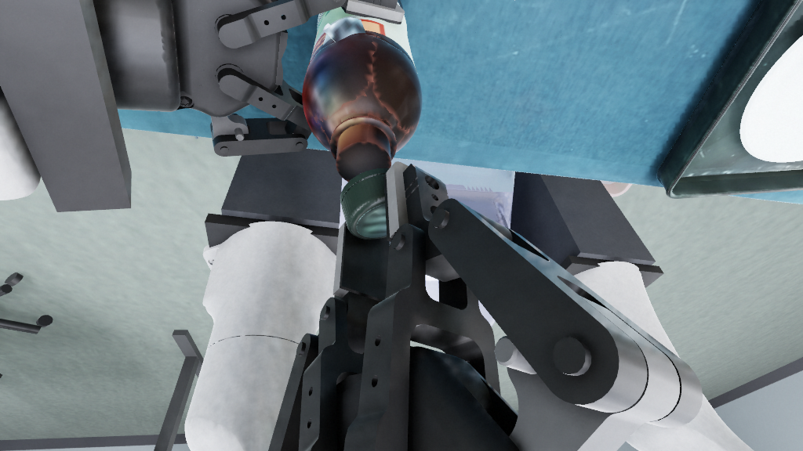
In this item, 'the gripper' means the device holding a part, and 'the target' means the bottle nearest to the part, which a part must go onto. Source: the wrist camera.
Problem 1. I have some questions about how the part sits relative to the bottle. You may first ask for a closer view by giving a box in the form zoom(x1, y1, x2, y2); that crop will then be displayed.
zoom(310, 120, 440, 250)
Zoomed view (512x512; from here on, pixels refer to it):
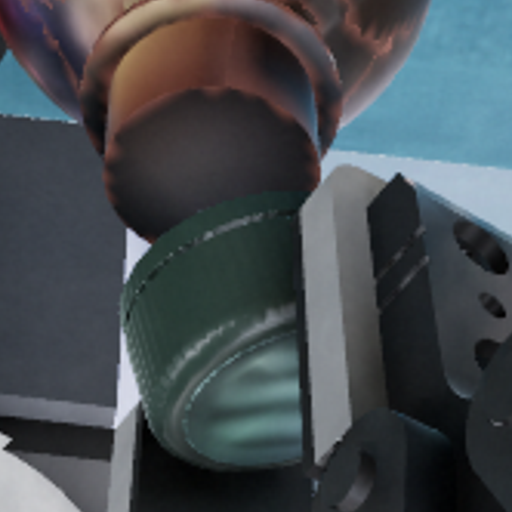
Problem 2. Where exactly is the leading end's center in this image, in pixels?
[249, 282]
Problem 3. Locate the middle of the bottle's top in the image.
[212, 178]
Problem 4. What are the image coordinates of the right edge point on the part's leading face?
[374, 253]
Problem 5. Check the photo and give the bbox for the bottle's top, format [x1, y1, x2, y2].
[102, 85, 321, 261]
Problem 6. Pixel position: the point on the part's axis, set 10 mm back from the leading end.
[277, 355]
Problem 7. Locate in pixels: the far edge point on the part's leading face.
[243, 361]
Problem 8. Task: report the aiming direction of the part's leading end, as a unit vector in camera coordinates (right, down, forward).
[-0.33, -0.80, 0.50]
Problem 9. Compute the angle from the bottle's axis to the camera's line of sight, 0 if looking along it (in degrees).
37
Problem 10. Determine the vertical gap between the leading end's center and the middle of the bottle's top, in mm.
19.1
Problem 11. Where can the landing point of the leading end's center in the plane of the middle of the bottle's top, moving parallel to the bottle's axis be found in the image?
[245, 173]
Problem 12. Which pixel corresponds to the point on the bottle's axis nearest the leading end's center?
[213, 287]
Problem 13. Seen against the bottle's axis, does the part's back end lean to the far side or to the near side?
far side
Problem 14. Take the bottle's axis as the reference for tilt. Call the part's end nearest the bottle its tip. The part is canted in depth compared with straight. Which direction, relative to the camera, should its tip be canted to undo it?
Away from the camera
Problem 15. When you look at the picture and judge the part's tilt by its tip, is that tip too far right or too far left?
The tip is too far left.
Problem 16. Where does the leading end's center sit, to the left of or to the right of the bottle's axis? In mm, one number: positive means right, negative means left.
3.8
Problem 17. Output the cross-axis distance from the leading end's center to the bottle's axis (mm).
3.9
